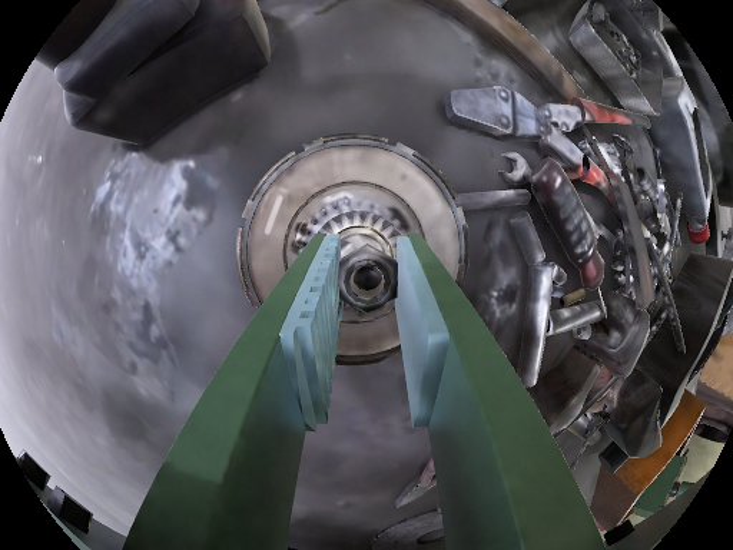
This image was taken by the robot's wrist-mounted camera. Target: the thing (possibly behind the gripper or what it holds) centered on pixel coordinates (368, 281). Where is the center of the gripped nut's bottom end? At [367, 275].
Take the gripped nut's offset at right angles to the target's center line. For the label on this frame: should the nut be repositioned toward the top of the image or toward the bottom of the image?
Bottom
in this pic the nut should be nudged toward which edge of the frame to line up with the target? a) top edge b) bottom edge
b
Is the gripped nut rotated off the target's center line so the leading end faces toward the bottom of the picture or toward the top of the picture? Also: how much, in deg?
0°
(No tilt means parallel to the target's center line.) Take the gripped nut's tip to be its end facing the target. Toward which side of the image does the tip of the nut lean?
Right
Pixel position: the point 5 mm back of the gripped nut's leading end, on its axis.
[367, 279]
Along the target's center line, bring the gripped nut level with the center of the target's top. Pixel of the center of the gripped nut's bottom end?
[366, 274]
